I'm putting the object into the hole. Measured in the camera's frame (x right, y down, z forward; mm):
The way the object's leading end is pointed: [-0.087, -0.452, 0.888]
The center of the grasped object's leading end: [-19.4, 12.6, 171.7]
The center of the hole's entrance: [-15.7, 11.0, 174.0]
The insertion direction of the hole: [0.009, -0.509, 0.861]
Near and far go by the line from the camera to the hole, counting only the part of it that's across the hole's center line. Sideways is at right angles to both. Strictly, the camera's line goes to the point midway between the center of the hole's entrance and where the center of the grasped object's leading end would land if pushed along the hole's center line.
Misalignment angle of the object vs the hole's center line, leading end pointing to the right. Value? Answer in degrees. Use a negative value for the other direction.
-5

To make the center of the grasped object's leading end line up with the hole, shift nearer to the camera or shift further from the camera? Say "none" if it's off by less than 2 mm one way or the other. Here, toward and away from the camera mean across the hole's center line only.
none

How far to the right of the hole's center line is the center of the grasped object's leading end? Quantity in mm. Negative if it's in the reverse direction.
-3.6

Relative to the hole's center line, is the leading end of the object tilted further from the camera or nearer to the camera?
Further
